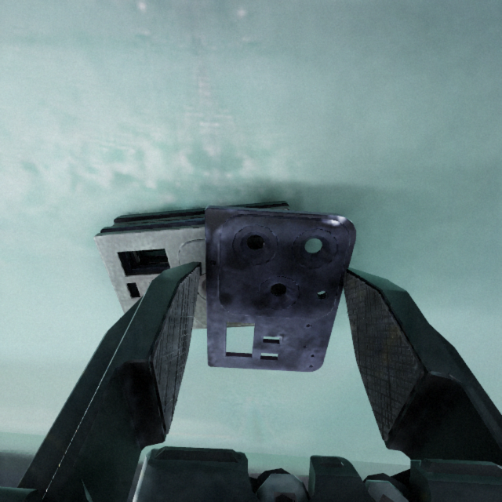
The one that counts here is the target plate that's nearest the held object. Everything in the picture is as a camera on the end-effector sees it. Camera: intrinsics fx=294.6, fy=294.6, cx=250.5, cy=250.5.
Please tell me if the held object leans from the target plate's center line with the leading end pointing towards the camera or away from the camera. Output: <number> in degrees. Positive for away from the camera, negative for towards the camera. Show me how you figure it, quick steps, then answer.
If it were straight, the held object would be seen about 39° from end-on
It's seen about 39° from end-on
Its back end leans 39 - 39 = 0°
Answer: 0
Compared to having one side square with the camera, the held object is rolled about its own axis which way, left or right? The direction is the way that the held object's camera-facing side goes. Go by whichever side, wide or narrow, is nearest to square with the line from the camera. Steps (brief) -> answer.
Across its leading end, its midline runs from [207, 296] to [336, 304]
Square to the camera, that would run from [208, 304] to [338, 296]
So it's rolled about 9° right
Answer: Right
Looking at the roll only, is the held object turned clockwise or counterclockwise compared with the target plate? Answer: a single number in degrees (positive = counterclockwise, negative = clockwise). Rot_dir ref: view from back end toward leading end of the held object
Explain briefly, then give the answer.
Across its leading end, its midline runs from [207, 296] to [336, 304]
Matched to the target plate, that would run from [208, 304] to [338, 295]
So it's rolled about 10° clockwise
Answer: -10
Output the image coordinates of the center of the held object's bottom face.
[272, 300]
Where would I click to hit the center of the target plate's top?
[236, 287]
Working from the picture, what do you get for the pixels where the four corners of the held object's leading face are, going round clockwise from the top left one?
[205, 205], [359, 214], [320, 368], [208, 362]
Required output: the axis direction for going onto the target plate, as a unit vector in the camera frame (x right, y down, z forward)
[0.05, -0.49, 0.87]
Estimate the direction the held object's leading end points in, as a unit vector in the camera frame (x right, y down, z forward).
[0.02, -0.49, 0.87]
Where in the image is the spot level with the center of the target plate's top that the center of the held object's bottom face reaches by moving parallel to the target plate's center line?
[271, 289]
